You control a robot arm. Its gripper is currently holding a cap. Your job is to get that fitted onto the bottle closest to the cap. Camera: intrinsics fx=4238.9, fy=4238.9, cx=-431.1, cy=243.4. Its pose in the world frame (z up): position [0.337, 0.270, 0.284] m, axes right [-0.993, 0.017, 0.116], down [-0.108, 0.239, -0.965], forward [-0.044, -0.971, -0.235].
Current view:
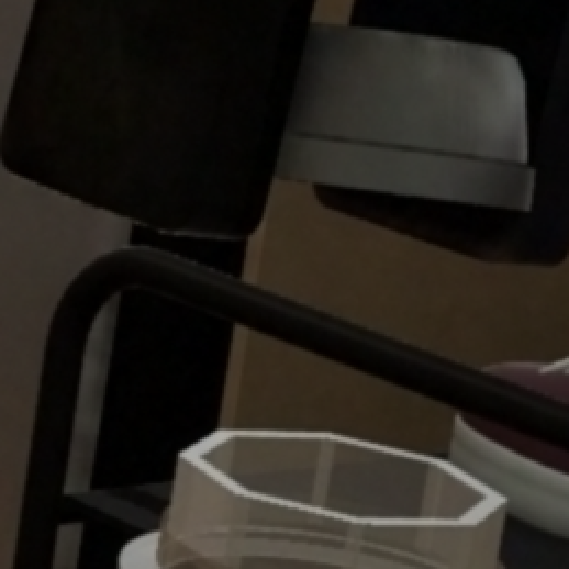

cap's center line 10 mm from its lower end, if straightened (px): (349, 56)
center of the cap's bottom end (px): (327, 186)
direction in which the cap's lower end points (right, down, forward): [-0.13, 0.99, 0.04]
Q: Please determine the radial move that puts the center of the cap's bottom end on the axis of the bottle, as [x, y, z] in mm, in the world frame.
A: [-3.7, 4.3, 0.0]
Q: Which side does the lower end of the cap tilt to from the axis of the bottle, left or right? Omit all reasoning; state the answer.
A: right
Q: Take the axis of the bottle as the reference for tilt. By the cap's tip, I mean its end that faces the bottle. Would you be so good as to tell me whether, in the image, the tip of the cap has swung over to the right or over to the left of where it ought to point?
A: It has swung 2° over to the right.
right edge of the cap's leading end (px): (530, 213)
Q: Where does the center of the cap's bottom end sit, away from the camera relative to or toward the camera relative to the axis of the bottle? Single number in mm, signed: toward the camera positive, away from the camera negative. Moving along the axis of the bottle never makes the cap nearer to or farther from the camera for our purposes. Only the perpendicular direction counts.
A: -3
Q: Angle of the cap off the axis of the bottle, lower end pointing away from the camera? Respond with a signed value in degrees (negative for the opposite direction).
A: -11
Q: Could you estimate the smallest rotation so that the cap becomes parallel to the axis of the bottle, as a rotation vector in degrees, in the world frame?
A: [-11, 1, 0]
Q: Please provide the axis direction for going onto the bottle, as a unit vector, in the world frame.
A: [0.00, 0.00, -1.00]
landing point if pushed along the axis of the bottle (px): (284, 454)
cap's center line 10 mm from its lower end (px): (345, 54)
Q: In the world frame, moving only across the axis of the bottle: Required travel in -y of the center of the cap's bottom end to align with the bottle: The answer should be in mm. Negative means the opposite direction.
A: -4
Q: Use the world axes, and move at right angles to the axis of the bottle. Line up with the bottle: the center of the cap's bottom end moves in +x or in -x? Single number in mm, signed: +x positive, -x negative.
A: -4
